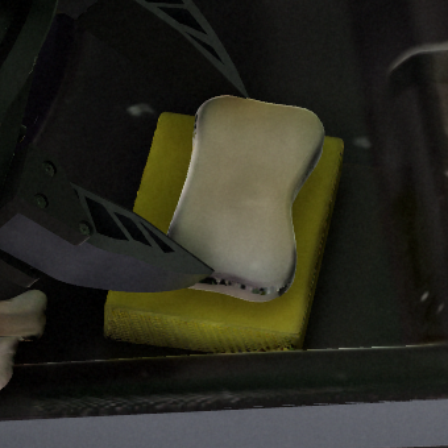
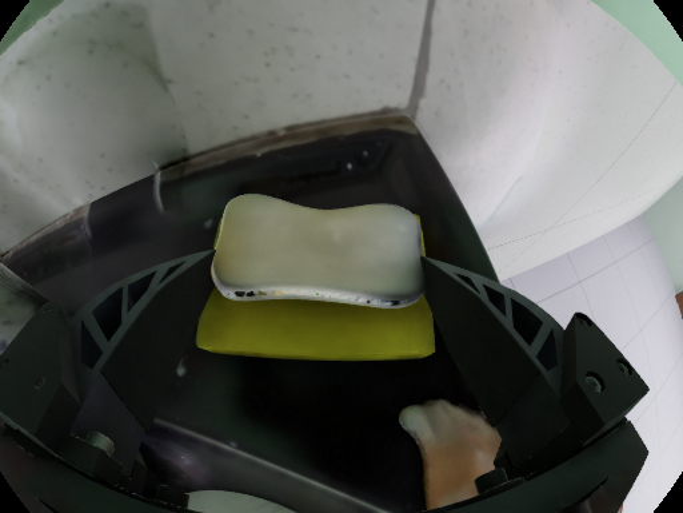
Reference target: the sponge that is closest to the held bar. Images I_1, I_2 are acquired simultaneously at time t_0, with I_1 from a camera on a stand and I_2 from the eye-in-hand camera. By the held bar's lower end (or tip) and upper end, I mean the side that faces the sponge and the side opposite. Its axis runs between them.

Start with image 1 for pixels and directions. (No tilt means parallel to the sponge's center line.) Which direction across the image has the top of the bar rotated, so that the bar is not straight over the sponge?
Right

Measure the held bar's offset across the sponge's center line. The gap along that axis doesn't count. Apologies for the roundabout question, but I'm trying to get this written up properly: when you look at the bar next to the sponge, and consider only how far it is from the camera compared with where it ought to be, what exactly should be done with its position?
Move it farther from the camera

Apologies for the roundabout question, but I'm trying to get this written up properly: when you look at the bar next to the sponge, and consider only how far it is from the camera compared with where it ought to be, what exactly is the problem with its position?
It's too close to the camera

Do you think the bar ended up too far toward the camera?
Yes

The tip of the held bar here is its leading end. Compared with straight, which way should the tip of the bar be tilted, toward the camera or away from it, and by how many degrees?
Toward the camera, 6°

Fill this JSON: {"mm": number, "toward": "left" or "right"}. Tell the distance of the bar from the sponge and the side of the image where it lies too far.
{"mm": 5, "toward": "right"}

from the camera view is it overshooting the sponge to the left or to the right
to the right
